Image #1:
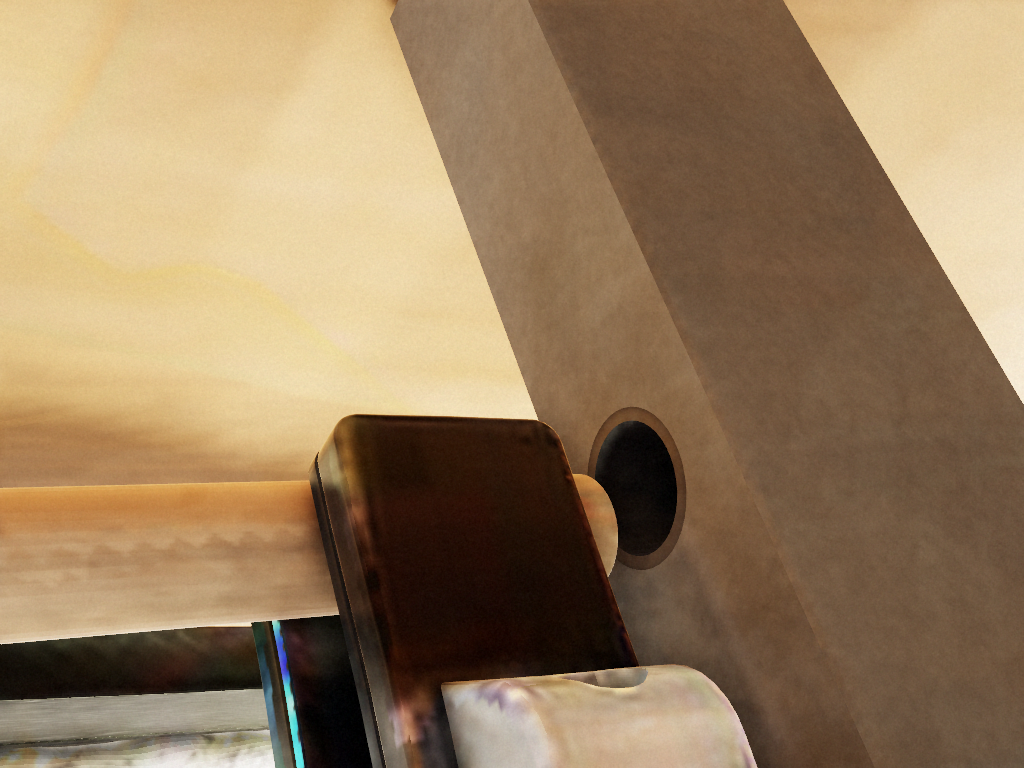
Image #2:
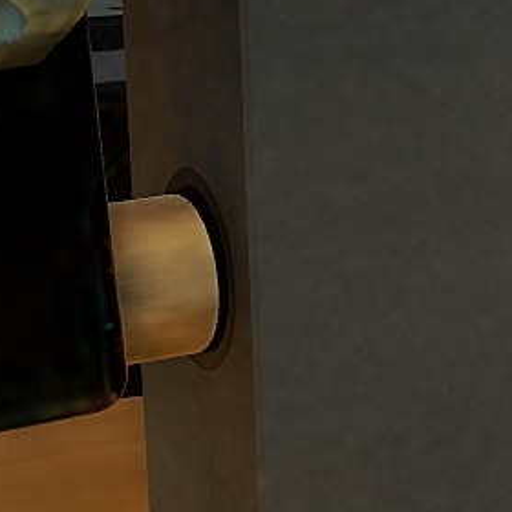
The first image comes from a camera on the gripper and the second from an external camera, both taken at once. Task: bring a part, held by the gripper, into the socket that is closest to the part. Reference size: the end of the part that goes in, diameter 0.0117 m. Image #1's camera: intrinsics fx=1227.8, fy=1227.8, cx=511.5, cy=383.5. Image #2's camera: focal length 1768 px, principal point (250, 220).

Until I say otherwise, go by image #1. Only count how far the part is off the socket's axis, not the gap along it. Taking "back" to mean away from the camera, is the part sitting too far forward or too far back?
too far back

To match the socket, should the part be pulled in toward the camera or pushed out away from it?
Pulled in

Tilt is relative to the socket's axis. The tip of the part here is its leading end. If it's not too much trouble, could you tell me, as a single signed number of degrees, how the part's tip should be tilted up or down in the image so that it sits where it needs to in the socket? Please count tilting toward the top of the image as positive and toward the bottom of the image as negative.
+1.9°

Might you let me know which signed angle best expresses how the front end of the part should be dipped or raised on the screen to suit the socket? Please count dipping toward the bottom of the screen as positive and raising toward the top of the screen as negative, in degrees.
-1.9°

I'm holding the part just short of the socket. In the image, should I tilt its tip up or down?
Up

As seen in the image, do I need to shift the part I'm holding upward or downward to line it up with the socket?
upward
